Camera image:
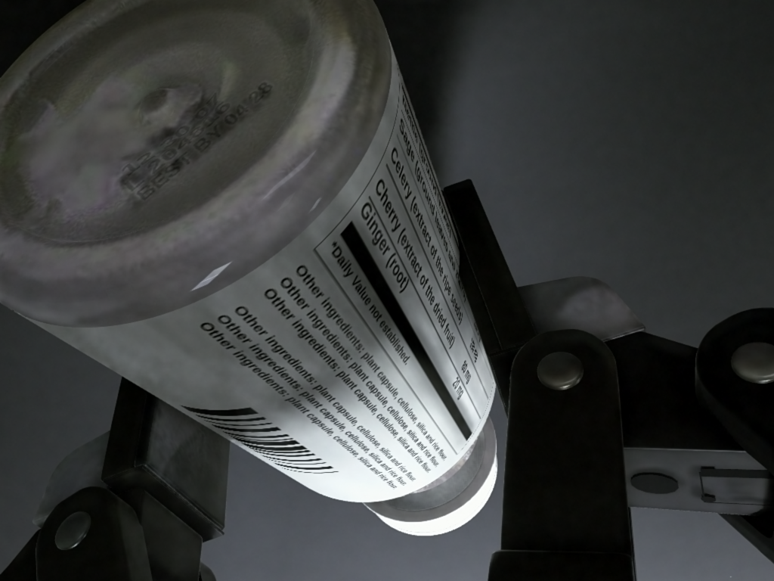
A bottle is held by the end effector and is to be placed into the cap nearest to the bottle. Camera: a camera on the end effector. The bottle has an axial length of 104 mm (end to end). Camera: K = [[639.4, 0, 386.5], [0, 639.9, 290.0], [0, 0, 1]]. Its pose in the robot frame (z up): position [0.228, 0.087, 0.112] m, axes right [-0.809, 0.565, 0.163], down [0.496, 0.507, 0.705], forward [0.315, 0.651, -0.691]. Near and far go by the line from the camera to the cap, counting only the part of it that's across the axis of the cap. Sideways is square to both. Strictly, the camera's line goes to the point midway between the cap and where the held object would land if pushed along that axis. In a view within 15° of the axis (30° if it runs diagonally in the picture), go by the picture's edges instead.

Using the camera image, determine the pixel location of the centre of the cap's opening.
[418, 445]
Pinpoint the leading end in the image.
[406, 417]
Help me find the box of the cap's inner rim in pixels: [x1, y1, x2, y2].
[355, 389, 484, 510]
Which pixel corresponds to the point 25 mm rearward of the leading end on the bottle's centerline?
[375, 378]
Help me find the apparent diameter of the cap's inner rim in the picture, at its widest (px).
133
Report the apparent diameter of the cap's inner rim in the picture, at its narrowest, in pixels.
118
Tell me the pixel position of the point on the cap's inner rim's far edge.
[395, 395]
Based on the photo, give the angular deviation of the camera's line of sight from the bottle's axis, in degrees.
24
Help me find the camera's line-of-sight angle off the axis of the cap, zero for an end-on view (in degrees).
30
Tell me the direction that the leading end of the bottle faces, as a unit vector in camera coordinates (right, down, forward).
[0.28, 0.48, 0.83]
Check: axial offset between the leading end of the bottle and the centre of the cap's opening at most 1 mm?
No
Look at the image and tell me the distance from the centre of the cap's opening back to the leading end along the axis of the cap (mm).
22.8
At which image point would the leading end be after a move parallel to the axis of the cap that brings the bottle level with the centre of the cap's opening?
[427, 461]
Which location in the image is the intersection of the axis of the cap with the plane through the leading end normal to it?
[397, 401]
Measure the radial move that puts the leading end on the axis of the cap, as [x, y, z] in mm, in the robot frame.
[1.2, -0.4, -5.0]
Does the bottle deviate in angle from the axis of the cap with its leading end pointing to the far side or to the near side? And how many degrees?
10° to the far side
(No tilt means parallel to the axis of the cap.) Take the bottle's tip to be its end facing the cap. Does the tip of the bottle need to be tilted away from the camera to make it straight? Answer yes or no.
no
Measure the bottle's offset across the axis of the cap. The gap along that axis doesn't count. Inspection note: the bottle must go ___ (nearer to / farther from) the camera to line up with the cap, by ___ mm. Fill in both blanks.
Farther from, 5.1 mm
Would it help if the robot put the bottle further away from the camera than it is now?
Yes
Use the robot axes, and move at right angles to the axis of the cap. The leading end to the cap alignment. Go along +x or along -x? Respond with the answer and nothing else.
+x
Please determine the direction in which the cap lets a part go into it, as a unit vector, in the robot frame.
[0.34, 0.94, 0.00]
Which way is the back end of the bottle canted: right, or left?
It's canted left.
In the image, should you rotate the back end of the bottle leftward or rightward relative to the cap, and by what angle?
Rightward, 5°
